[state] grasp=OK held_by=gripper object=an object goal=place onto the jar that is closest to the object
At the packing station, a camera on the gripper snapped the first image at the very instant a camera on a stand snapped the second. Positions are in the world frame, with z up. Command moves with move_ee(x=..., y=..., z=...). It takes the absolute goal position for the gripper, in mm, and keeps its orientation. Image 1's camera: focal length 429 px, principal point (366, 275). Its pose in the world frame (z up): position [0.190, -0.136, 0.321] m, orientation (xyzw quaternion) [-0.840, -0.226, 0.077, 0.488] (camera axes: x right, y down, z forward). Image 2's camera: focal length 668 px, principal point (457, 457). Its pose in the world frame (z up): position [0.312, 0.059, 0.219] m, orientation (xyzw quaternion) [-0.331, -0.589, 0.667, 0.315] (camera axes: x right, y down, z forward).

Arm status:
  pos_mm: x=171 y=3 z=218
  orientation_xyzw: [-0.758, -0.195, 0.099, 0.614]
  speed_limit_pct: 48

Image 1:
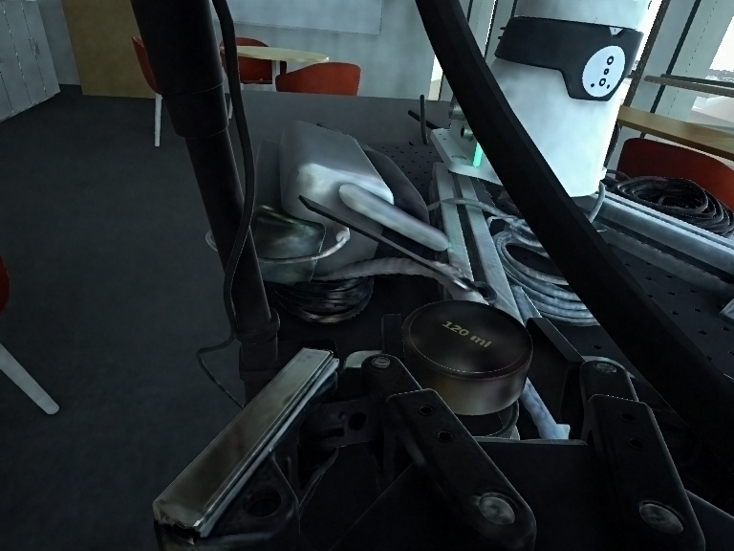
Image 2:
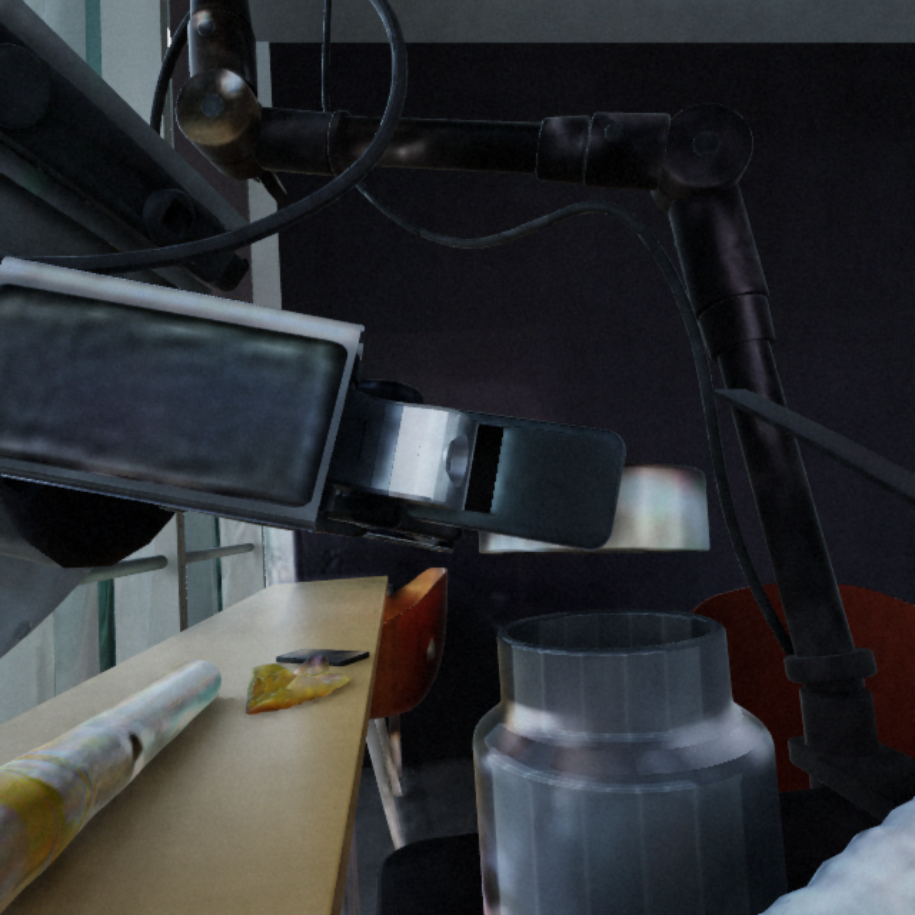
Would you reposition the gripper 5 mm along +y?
move_ee(x=171, y=8, z=218)
